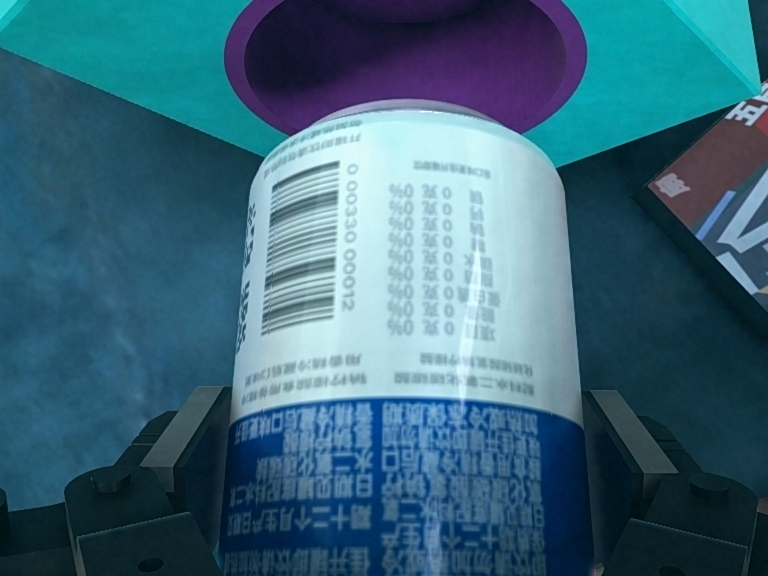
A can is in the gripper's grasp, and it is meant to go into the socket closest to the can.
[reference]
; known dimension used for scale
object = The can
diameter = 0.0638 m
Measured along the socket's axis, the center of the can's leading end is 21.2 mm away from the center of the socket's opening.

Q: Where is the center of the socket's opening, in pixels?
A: (404, 77)
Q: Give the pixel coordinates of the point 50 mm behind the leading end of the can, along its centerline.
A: (405, 397)
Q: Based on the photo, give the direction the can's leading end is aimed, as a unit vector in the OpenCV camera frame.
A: [0.01, -0.93, 0.37]
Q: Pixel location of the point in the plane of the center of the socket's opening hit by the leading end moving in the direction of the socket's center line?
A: (406, 77)
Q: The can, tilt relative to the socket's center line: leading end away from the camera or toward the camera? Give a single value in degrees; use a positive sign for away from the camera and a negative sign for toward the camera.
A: 4
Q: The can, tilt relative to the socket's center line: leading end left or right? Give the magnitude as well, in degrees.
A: 0 degrees
